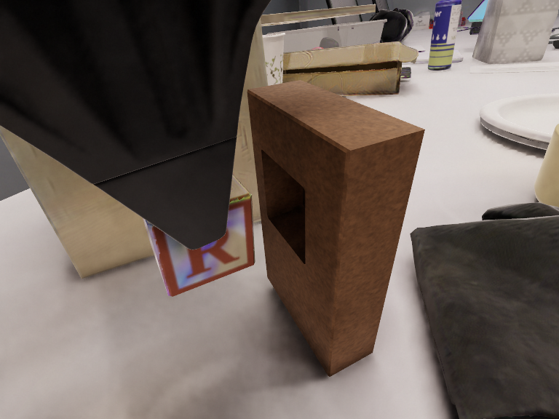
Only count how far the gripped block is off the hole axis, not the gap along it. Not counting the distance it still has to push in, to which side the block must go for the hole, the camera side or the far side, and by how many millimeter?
To the camera side, 2 mm.
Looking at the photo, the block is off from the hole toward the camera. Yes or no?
No
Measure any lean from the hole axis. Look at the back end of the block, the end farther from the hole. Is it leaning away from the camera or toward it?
Toward it
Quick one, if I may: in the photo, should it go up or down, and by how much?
Down, 4 mm
